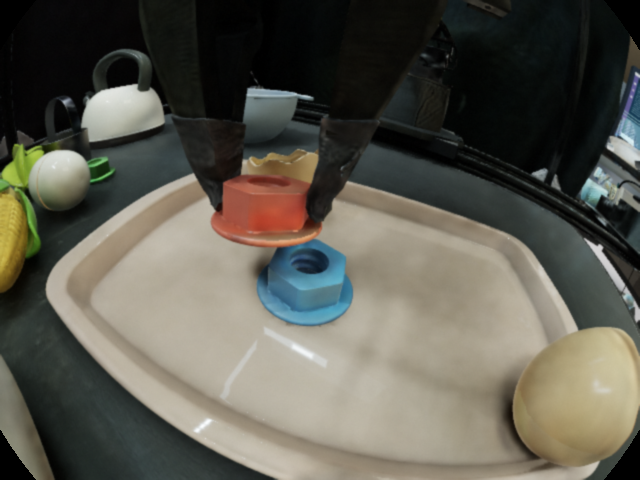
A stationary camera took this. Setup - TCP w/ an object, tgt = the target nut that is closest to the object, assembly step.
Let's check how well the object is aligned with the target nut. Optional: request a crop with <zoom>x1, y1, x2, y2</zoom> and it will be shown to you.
<zoom>140, 90, 440, 390</zoom>
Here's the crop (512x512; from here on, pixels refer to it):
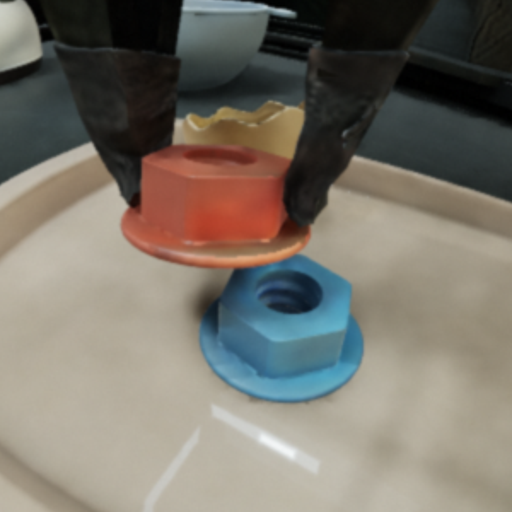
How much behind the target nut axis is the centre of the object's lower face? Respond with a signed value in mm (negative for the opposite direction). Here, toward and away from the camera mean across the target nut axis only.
3
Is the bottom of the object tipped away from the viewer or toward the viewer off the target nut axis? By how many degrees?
Toward, 10°
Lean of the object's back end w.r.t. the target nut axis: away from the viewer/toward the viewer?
Away
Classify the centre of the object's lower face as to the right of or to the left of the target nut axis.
Left
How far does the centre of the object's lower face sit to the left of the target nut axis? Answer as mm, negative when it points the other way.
15
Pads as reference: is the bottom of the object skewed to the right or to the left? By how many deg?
0°
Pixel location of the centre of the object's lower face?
(215, 227)
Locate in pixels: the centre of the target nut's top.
(289, 290)
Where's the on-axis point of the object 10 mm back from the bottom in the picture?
(219, 174)
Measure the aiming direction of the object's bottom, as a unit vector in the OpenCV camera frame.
[-0.13, 0.90, 0.41]
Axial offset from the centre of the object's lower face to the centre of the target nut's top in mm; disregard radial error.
10 mm
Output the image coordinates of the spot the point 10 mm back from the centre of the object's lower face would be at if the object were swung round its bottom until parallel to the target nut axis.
(217, 177)
